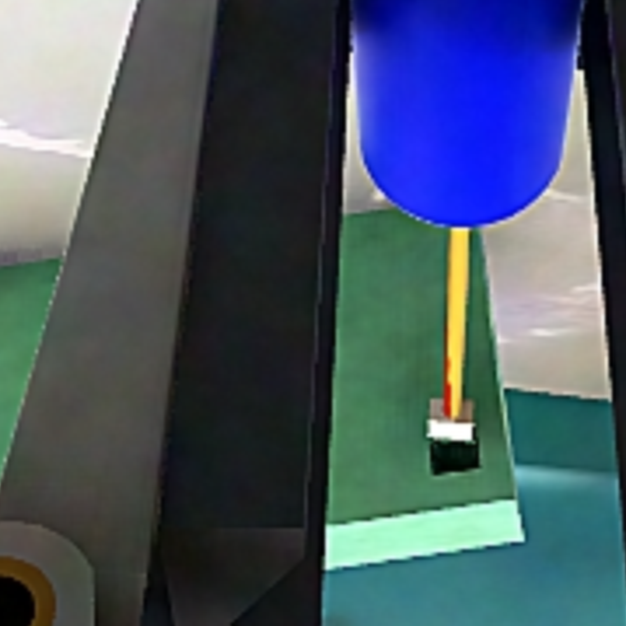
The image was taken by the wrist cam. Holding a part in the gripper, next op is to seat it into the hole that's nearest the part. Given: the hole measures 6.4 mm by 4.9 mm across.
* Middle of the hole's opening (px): (454, 454)
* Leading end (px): (450, 426)
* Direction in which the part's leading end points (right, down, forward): [-0.01, 0.51, 0.86]
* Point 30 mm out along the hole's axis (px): (429, 369)
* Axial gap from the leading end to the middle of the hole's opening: 2.4 mm
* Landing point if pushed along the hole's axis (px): (452, 432)
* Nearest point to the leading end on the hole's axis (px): (452, 448)
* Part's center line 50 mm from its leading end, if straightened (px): (404, 267)

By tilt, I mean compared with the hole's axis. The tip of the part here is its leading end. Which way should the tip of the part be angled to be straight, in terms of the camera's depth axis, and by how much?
Toward the camera, 3°

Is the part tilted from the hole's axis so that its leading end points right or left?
Left

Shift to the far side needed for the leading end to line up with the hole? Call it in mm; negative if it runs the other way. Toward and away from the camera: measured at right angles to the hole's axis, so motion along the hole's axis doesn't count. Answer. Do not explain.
-2.9
